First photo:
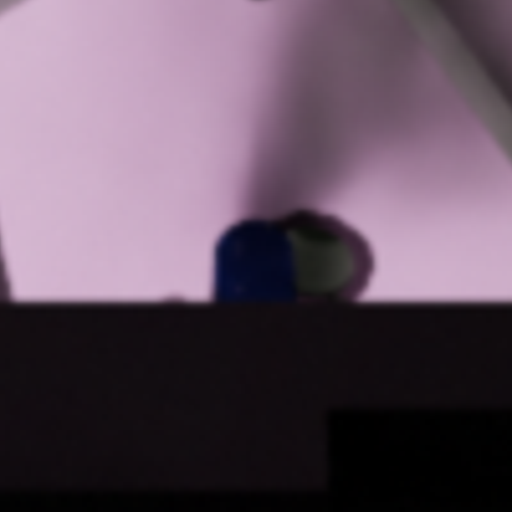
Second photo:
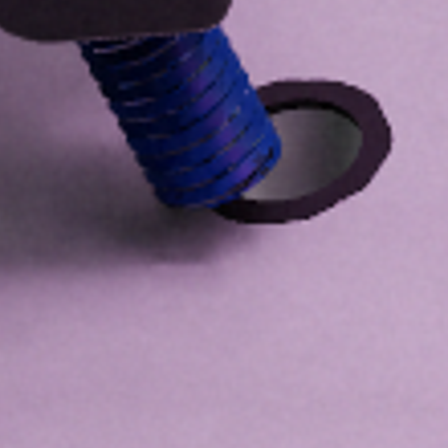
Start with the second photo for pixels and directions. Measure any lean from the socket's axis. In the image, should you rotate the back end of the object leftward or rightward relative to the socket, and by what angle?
Rightward, 10°

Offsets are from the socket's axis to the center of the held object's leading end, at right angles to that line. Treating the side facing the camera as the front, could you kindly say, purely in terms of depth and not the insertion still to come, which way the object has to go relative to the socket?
Toward the back

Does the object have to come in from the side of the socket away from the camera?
No

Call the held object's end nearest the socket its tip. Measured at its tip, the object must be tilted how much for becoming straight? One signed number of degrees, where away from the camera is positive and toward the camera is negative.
+10°

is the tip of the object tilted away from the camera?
no

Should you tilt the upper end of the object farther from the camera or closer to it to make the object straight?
closer

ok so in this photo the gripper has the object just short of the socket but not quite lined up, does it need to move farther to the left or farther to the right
farther to the right

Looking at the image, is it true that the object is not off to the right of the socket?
Yes
